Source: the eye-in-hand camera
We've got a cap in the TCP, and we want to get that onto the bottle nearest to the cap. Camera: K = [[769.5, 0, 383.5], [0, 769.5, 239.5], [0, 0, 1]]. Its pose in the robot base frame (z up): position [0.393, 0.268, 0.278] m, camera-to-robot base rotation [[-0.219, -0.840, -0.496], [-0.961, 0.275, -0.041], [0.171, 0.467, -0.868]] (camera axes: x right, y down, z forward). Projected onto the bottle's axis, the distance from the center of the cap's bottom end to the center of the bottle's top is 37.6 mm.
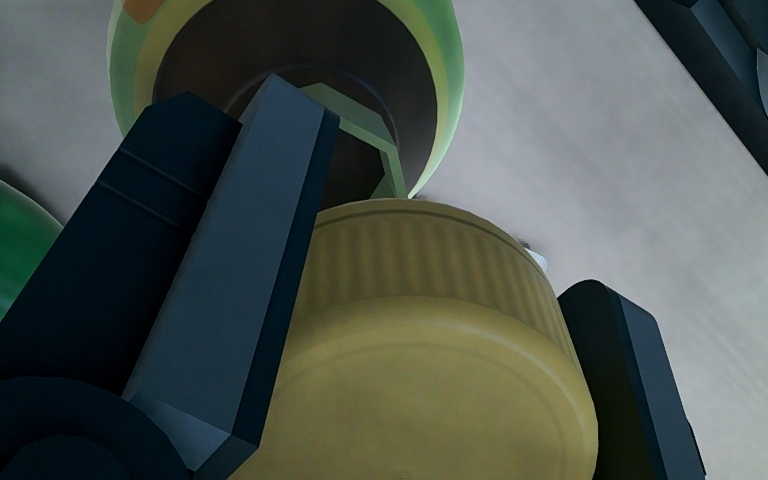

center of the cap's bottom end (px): [388, 347]
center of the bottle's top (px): [318, 204]
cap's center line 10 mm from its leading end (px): [396, 420]
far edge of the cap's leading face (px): [418, 469]
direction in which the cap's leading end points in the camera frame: [-0.06, -0.47, 0.88]
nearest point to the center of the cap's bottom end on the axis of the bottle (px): [356, 375]
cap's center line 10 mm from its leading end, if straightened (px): [410, 419]
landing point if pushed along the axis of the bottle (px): [340, 184]
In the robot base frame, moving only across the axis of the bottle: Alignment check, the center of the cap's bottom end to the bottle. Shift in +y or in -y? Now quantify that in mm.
4 mm +y
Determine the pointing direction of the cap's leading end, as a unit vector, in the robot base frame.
[-0.02, -0.11, -0.99]
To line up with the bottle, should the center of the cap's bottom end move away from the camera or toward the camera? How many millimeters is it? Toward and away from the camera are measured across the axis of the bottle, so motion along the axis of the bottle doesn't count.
2 mm away
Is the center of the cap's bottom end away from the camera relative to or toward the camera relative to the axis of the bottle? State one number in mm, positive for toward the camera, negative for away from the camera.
+2
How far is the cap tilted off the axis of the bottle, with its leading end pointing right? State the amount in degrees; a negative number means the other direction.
+6
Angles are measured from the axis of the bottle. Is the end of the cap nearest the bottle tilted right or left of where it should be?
right
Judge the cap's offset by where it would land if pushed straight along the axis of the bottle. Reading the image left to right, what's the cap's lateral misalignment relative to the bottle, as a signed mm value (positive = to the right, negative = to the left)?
+4 mm
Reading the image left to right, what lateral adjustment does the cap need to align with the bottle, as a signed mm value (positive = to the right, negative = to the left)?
-4 mm
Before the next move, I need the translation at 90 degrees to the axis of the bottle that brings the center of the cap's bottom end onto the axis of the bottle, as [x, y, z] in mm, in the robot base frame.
[-2.1, 3.6, 0.0]
